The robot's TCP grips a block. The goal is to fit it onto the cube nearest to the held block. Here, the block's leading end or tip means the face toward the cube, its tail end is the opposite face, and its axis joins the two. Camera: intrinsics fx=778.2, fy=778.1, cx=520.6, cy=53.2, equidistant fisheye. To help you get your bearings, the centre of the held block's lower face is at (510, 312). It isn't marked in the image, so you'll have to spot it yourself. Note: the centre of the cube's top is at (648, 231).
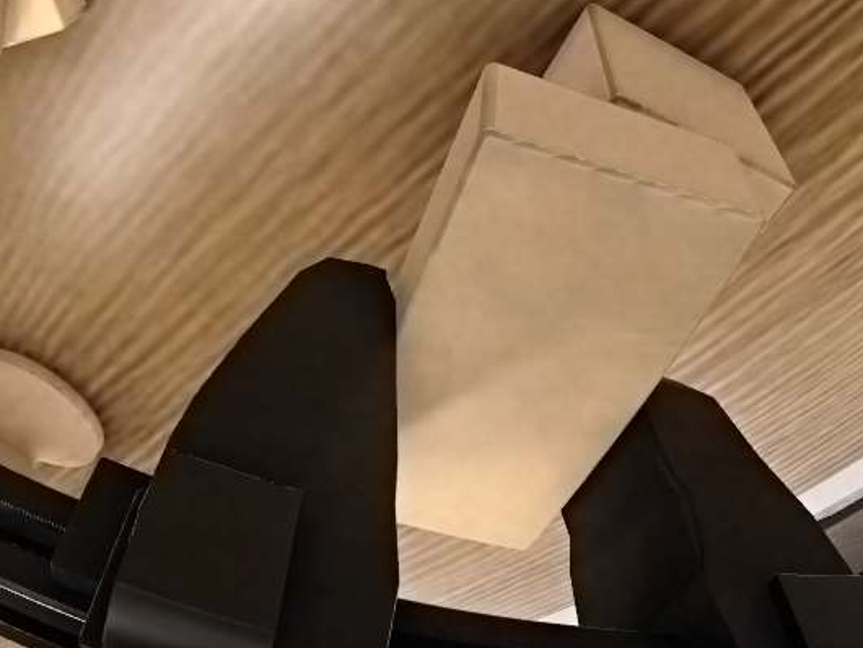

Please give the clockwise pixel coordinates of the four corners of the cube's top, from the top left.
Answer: (616, 90), (804, 186), (671, 341), (491, 271)

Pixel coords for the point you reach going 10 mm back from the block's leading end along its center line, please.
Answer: (510, 372)

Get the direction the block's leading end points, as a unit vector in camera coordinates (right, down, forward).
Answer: [-0.02, -0.40, 0.92]

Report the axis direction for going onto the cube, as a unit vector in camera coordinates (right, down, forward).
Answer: [-0.01, -0.41, 0.91]

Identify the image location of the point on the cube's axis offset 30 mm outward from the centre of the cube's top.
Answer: (688, 409)

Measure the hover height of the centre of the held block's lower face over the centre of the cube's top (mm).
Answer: 10 mm

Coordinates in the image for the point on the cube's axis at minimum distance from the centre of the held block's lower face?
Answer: (660, 284)

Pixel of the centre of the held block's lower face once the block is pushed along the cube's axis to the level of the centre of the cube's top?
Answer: (510, 258)

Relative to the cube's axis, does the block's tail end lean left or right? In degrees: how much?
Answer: right, 1 deg

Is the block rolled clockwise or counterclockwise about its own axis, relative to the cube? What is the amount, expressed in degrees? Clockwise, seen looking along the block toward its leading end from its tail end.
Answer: counterclockwise, 7 deg

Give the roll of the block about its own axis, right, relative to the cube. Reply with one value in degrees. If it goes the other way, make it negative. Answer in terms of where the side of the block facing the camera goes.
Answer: -7

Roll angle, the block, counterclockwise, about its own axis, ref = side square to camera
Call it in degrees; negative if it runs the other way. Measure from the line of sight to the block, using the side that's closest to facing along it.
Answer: -22

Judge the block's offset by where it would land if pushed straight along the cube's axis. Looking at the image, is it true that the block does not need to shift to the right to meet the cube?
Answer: No

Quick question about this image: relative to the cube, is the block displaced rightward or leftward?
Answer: It's displaced leftward.

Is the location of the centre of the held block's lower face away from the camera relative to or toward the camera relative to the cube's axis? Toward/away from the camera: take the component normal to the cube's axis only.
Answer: away
